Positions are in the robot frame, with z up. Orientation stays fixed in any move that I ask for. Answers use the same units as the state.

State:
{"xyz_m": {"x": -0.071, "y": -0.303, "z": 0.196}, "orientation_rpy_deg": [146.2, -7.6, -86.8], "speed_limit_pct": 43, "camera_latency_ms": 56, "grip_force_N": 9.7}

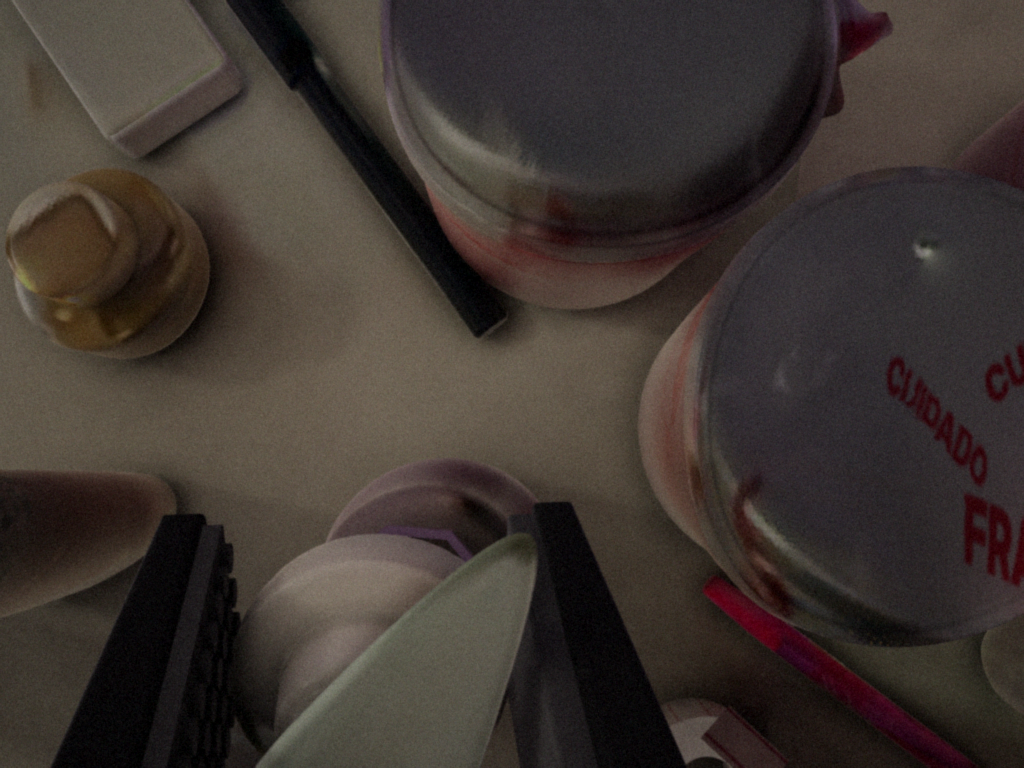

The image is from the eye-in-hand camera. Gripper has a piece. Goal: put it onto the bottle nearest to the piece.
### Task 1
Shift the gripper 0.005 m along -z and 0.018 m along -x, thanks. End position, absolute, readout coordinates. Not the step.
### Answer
{"x": -0.089, "y": -0.303, "z": 0.191}
